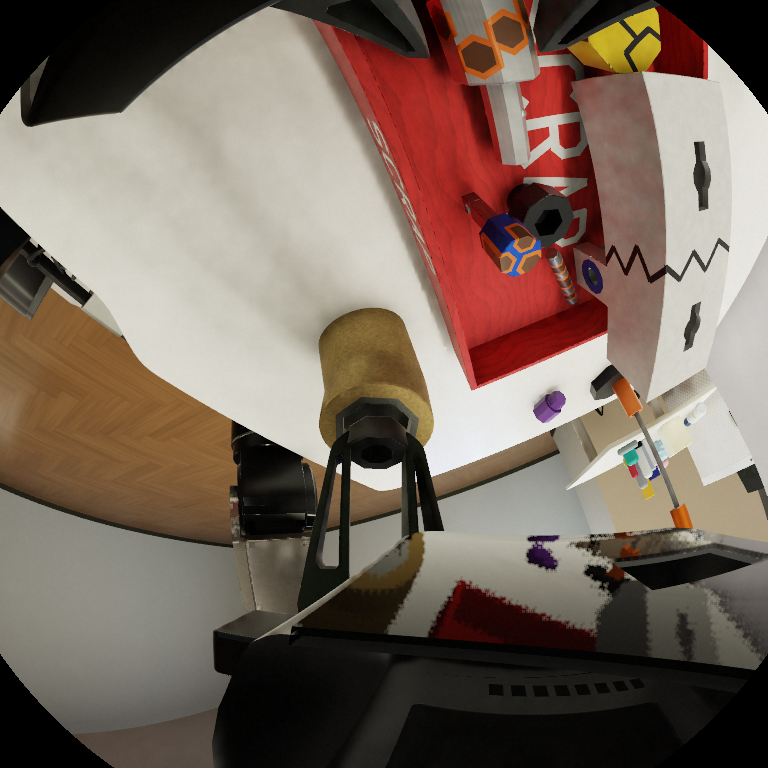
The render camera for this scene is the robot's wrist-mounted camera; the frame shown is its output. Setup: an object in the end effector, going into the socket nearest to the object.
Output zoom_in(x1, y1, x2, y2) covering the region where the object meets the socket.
zoom_in(300, 360, 420, 480)
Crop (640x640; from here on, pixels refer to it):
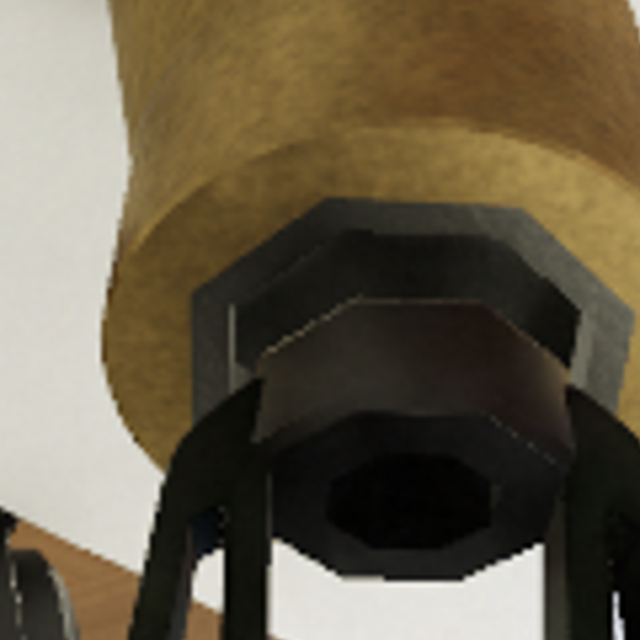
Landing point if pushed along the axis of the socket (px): (408, 354)
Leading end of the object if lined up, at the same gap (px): (409, 409)
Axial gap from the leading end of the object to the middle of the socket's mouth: 4.4 mm
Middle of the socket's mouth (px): (408, 371)
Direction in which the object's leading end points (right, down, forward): [-0.03, -0.68, 0.73]
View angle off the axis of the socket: 44°
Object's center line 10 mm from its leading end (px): (411, 493)
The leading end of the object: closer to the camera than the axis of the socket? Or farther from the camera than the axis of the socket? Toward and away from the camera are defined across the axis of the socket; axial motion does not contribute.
Closer
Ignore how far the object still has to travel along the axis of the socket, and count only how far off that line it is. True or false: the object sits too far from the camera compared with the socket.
False
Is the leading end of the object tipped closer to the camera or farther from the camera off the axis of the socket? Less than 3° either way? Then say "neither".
Closer
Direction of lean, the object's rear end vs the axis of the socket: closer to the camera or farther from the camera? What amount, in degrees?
Farther, 7°
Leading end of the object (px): (409, 392)
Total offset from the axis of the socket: 2.0 mm
